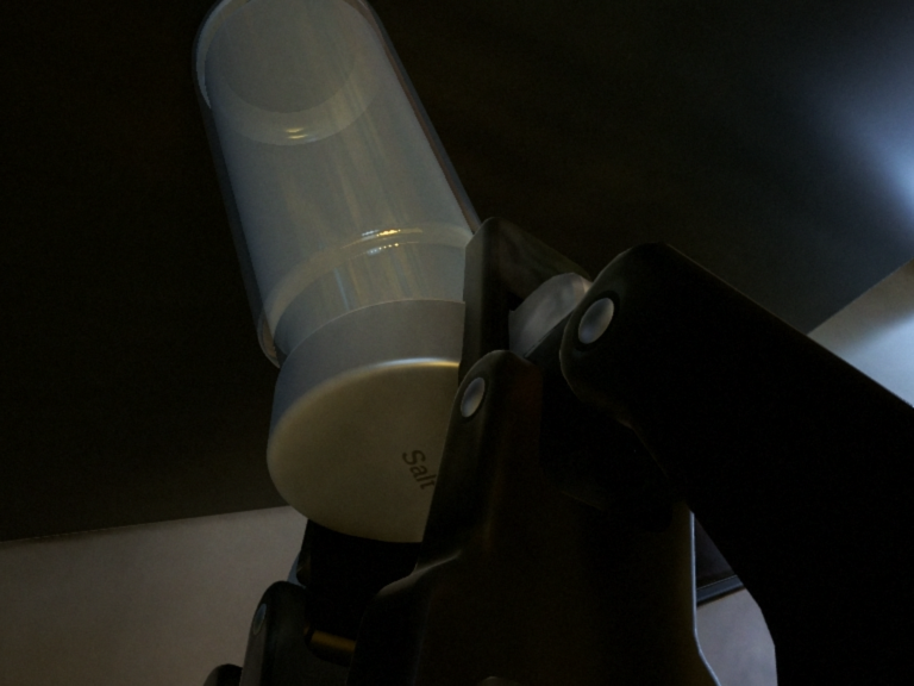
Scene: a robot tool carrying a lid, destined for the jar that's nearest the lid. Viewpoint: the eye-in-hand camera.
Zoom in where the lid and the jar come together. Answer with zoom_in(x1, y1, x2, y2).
zoom_in(100, 190, 570, 660)
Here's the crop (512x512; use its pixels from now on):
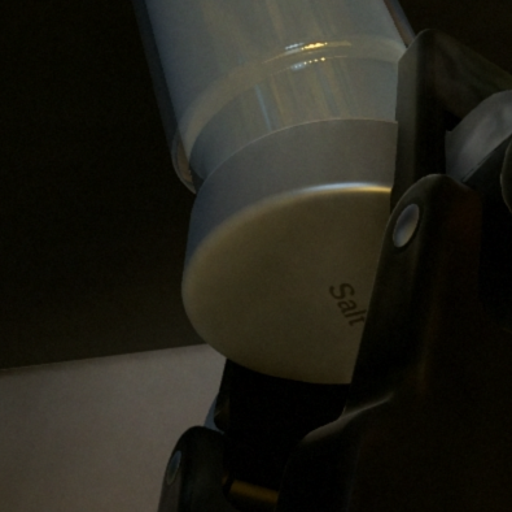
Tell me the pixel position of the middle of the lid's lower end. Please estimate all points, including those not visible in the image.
[345, 229]
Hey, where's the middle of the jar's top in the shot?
[314, 142]
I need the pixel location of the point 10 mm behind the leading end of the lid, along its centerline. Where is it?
[348, 284]
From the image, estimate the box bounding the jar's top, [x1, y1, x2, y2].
[180, 50, 436, 214]
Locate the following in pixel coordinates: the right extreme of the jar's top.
[437, 97]
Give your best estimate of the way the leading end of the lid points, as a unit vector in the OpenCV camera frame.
[-0.09, -0.70, 0.71]
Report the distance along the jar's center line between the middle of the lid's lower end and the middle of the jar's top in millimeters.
16.2 mm
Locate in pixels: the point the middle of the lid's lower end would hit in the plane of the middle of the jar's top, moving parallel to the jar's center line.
[312, 141]
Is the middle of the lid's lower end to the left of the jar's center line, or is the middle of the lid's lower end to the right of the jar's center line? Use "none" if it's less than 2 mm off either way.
none
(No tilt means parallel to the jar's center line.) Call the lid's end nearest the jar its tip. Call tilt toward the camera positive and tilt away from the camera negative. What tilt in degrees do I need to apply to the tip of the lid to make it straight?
+17°
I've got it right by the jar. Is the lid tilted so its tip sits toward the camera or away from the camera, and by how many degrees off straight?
Tip away from the camera, 17°
